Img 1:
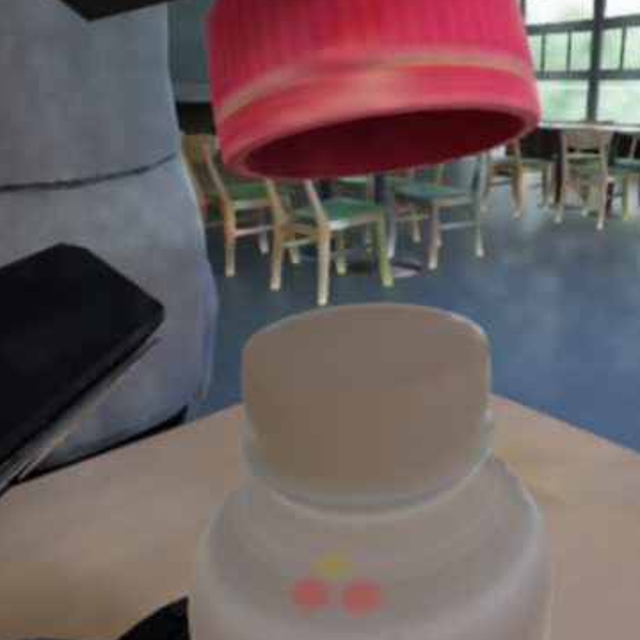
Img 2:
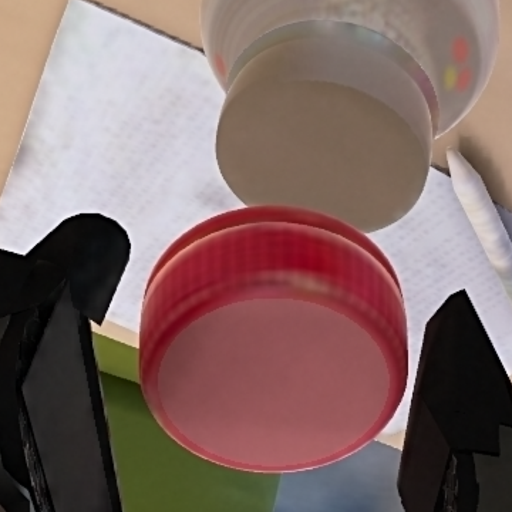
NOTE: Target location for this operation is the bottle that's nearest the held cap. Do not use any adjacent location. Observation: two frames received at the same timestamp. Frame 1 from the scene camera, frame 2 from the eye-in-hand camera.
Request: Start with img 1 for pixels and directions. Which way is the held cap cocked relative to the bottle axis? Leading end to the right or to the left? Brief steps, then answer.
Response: Leading end at (388, 149)
10 mm back along its center line: (374, 72)
If it were straight, that would be at (385, 68)
The difference has a component of 10.6 px to the left
At about 7.8 px/mm, that's 10.6 / 7.8 = 1.4 mm
Its back end leans asin(1.4 / 10) = 8° that way, so its leading end points to the right
Answer: Right
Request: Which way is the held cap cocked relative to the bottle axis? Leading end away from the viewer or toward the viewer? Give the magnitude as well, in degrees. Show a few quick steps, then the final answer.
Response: If it were straight, the held cap would be seen about 86° from end-on
It's seen about 101° from end-on
Its back end leans 101 - 86 = 15° away from the viewer, so its leading end points toward the viewer
Answer: 15° toward
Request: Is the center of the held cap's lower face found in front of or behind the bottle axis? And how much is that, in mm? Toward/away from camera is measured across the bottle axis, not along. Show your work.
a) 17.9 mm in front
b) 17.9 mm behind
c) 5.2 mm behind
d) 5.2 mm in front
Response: Img 1: leading end at (388, 149), bottle at (368, 340)
Img 2: leading end at (273, 313), bottle at (319, 165)
Let g be the gap along the axis, d the offset away from img 1's camera, and s the offset to the right in img 1
s ≈ 3.8 mm
In img 1 it looks 25.3 mm out along the axis: 0.93 g + 0.37 d - 0.01 s = 25.3
In img 2 it looks -2.3 mm across the axis (right is positive): 0.84 d + 0.54 s = -2.3
Solving: g = 29.3 mm, d = -5.2 mm
Answer: d
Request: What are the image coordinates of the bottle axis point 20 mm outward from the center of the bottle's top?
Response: (362, 211)
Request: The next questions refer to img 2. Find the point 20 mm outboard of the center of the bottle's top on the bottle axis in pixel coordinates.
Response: (301, 249)
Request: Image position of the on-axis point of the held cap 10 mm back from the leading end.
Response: (273, 355)
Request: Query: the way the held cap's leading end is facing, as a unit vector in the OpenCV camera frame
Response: [0.02, -0.72, 0.69]
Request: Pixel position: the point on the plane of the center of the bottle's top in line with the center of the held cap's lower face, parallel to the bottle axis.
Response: (302, 186)
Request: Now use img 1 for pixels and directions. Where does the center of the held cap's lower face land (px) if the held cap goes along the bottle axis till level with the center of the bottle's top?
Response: (394, 351)
